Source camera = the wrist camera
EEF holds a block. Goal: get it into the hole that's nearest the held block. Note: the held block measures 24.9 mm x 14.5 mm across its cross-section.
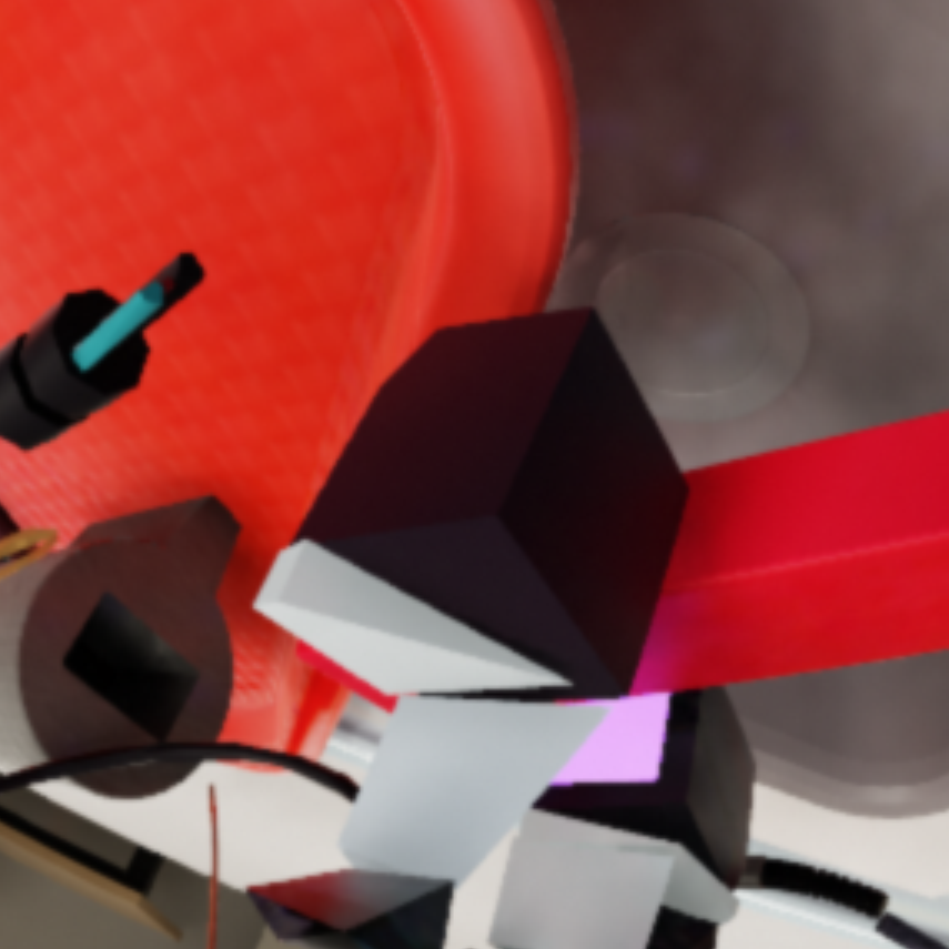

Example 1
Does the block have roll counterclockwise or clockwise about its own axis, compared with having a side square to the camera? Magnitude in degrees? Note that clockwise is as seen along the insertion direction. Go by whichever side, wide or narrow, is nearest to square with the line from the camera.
31 degrees clockwise
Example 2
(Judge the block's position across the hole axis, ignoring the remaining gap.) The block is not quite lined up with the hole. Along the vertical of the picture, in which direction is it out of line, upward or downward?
Upward
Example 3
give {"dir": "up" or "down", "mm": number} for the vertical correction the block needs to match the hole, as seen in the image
{"dir": "down", "mm": 3}
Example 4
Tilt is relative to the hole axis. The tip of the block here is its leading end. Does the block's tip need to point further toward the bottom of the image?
No
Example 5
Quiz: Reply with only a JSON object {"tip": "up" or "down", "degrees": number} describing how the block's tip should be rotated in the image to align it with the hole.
{"tip": "up", "degrees": 6}
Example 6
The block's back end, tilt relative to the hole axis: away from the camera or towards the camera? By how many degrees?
4 degrees away
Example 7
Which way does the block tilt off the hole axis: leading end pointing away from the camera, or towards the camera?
towards
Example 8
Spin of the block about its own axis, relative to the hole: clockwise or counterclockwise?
counterclockwise
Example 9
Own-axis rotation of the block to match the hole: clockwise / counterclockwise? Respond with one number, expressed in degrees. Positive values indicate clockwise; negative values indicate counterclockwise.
11
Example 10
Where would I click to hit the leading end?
(360, 646)
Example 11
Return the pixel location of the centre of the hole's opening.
(134, 668)
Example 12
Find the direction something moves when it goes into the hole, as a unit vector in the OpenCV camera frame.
[-0.81, 0.08, 0.58]
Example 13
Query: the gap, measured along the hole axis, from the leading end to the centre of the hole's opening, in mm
60
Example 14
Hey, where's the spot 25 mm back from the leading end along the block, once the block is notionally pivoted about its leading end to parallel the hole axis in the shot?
(509, 640)
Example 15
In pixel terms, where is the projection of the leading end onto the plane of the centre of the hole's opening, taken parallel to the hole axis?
(132, 652)
